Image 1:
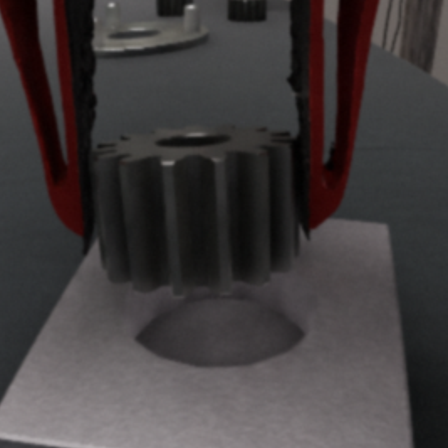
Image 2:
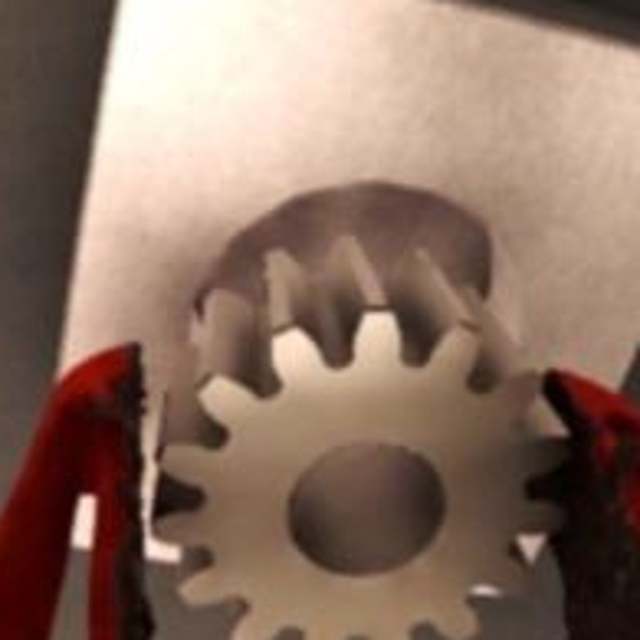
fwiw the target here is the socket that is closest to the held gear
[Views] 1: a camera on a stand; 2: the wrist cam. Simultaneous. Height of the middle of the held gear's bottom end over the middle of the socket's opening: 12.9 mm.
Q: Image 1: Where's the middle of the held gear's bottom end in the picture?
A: (200, 257)
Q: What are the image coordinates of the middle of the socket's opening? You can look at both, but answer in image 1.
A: (219, 301)
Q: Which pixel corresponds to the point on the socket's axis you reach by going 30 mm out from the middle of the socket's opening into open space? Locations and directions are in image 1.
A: (217, 182)
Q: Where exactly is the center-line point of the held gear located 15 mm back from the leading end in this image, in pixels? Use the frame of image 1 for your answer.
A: (196, 190)
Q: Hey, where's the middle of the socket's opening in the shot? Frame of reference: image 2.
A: (359, 337)
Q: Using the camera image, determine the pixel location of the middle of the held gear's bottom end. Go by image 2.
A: (340, 402)
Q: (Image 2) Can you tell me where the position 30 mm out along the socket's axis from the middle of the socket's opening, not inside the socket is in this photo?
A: (397, 484)
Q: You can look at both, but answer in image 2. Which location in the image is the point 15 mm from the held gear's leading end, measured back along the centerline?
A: (354, 461)
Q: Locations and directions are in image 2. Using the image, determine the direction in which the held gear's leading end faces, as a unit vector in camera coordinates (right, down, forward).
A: [0.02, -0.20, 0.98]
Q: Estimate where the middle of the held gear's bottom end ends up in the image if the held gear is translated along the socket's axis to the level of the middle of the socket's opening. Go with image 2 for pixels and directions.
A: (329, 346)
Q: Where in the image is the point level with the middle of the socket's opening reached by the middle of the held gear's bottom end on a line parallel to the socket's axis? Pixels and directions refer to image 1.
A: (202, 305)
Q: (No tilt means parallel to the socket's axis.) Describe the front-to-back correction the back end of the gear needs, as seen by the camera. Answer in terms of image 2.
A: Leaning away from the camera
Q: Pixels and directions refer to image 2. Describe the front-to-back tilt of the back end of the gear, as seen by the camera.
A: Leaning toward the camera
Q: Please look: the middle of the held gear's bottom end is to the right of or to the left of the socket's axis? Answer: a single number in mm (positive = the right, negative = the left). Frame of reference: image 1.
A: -4.0
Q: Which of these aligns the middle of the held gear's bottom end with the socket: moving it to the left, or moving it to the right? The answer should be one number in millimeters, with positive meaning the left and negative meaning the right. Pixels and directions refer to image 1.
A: -4.0
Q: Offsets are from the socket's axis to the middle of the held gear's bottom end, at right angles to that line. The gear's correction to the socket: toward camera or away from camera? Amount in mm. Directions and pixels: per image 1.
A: Away from camera, 1.3 mm.
